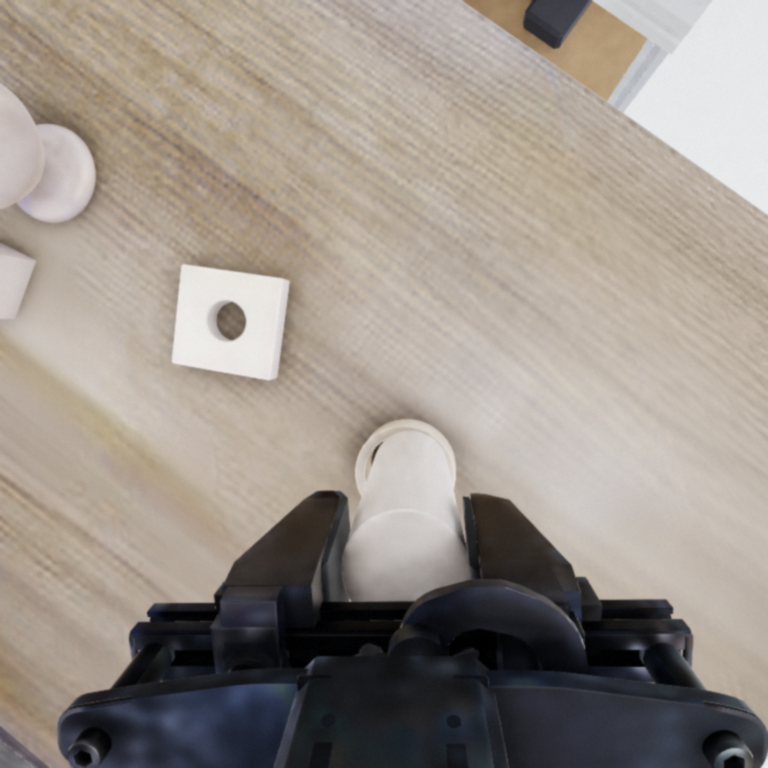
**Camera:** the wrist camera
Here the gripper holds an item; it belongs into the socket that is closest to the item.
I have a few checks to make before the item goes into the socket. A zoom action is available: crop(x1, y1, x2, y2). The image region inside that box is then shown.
crop(280, 360, 550, 630)
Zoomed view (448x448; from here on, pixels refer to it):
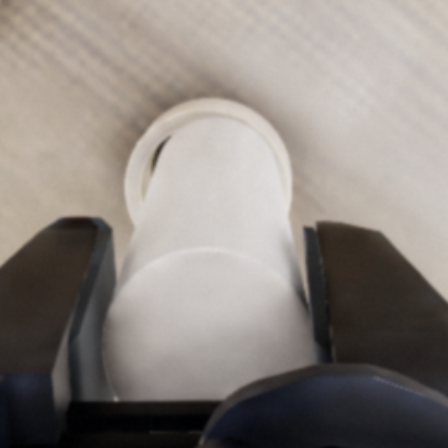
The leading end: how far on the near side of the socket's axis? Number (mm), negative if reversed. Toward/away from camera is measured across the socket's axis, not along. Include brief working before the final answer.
Leading end at (216,177), socket at (206,191)
Gap along the axis ≈ 3.4 mm
Pushed straight in, it lands at (217,173)
Its miss has a component of 20.6 px to the near side
Scale that way ≈ 3.98 px/mm
Offset = 20.6 / 3.98 = 5.2 mm
Answer: 5.2
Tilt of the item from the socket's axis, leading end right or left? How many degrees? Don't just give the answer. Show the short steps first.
Leading end at (216,177)
50 mm back along its center line: (211,250)
If it were straight, that would be at (191,249)
The difference has a component of 19.6 px right
At about 5.55 px/mm, that's 19.6 / 5.55 = 3.5 mm
Its back end leans asin(3.5 / 50) = 4° that way, so its leading end points left
Answer: 4 degrees left
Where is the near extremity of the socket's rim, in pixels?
(228,129)
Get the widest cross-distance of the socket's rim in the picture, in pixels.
135
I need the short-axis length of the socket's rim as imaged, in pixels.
129
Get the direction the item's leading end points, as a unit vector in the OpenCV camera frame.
[0.07, -0.11, 0.99]
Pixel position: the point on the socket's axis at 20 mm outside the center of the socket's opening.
(197,216)
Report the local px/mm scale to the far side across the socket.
4.0
